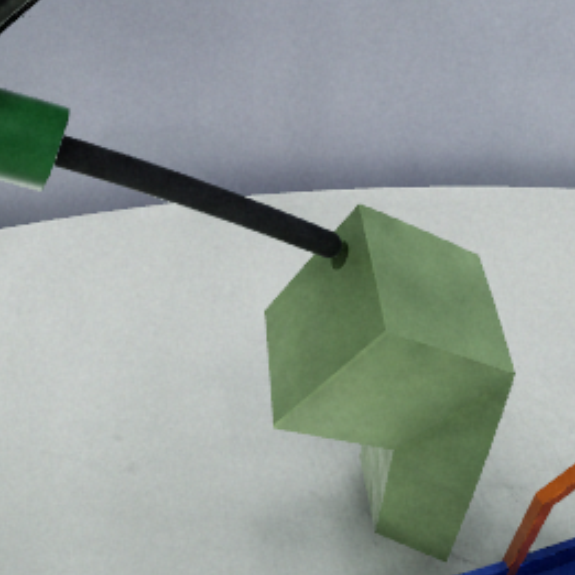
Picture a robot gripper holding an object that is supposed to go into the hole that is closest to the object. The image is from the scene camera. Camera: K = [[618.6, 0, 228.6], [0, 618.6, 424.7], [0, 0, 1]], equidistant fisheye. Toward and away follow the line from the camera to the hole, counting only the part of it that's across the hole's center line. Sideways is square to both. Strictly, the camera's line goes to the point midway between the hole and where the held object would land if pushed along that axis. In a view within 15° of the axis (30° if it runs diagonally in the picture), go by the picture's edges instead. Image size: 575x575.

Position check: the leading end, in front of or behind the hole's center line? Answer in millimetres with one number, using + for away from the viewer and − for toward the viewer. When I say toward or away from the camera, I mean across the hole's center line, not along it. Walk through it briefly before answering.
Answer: Leading end at (339, 249), hole at (339, 255)
Gap along the axis ≈ 2.0 mm
Pushed straight in, it lands at (346, 251)
Its miss has a component of 5.4 px toward the viewer
Scale that way ≈ 2.29 px/mm
Offset = 5.4 / 2.29 = 2.4 mm
Answer: -2.4
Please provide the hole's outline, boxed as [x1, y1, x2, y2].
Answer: [331, 240, 348, 270]
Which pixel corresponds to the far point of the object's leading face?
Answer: (333, 247)
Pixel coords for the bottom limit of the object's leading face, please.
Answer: (335, 260)
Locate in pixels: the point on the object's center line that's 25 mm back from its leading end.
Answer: (237, 209)
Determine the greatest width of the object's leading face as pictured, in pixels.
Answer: 23
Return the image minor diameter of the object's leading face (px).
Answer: 12
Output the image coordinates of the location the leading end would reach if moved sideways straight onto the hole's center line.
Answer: (332, 252)
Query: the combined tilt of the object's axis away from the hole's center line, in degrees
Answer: 3
